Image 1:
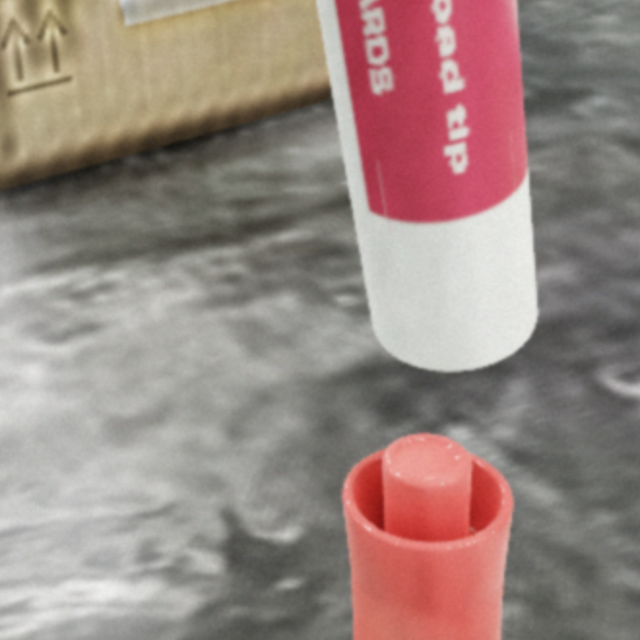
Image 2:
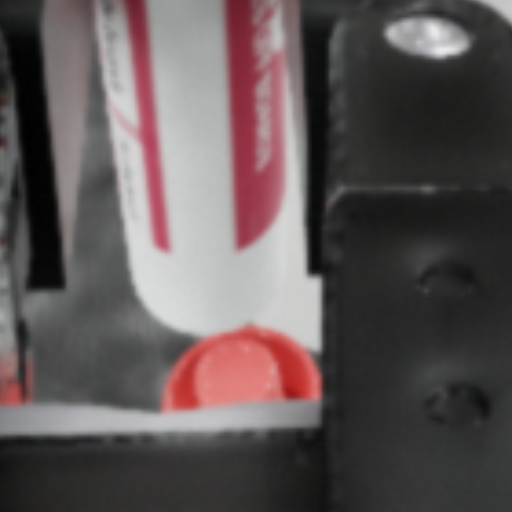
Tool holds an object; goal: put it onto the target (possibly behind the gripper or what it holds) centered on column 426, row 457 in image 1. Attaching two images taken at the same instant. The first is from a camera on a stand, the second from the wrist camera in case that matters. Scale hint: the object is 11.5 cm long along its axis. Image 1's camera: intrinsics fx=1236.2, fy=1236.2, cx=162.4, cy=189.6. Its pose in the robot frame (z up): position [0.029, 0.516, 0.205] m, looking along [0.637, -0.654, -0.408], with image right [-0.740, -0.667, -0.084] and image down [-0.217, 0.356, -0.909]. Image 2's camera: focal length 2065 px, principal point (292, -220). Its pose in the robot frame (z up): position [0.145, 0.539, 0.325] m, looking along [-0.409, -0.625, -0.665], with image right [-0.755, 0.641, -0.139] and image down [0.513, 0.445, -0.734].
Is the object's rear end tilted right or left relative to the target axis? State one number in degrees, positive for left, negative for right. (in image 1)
5.8
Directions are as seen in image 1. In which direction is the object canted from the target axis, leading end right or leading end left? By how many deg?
5.8° right
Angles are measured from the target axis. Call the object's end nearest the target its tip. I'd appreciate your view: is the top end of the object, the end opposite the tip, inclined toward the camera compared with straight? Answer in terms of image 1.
Yes
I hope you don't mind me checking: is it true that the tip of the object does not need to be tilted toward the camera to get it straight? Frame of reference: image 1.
No
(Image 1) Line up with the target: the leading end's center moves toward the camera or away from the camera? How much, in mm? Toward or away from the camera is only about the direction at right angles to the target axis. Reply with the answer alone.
1 mm toward
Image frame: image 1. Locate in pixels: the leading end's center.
(454, 319)
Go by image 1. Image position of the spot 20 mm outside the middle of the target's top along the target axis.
(427, 299)
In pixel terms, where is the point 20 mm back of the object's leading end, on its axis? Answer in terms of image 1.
(435, 162)
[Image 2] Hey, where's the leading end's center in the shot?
(208, 265)
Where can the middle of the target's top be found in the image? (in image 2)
(234, 372)
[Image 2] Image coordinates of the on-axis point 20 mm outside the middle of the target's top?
(205, 272)
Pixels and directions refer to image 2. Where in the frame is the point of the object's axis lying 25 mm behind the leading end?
(201, 154)
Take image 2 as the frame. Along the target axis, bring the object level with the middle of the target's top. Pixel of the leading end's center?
(233, 349)
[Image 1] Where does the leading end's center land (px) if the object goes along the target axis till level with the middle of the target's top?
(452, 451)
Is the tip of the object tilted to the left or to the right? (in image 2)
The tip is tilted to the left.
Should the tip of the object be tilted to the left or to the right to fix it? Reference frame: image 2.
The tip should be tilted to the right.
